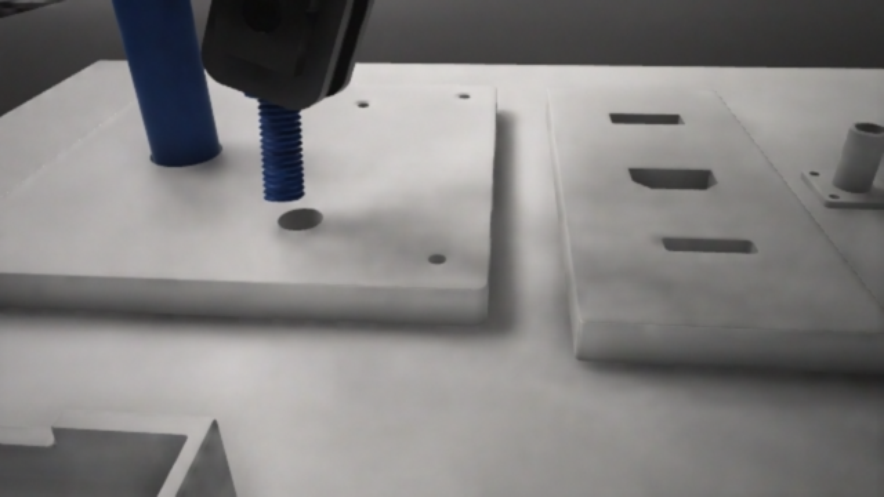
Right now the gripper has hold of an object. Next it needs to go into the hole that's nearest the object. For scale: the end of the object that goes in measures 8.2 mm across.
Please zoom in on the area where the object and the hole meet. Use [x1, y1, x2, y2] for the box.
[200, 70, 380, 250]
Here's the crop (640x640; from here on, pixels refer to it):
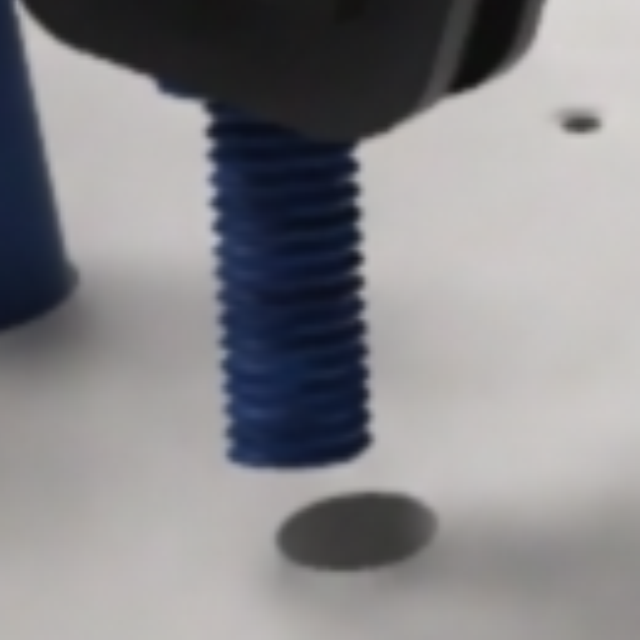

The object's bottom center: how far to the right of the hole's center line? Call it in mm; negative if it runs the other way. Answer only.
-3

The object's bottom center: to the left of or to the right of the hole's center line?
left

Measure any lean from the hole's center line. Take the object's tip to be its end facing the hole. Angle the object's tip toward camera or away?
away

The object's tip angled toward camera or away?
toward

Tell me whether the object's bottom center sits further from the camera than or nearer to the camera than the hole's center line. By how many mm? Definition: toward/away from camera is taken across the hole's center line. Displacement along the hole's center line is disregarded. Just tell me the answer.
1 mm further

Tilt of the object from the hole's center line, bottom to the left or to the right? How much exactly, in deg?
5.1° left

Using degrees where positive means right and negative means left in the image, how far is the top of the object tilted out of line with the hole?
5.1°

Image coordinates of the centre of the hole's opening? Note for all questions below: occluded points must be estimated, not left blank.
(357, 529)

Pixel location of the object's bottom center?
(300, 452)

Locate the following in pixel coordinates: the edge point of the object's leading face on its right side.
(374, 449)

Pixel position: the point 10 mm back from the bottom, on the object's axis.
(290, 278)

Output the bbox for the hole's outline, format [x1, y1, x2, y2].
[278, 492, 436, 568]

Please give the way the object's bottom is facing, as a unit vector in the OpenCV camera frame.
[-0.02, 0.94, 0.33]

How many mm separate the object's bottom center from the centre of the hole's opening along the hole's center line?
5 mm

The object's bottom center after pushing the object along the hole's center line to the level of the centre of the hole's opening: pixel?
(312, 529)

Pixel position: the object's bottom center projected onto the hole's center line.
(346, 452)

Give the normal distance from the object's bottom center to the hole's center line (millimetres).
3
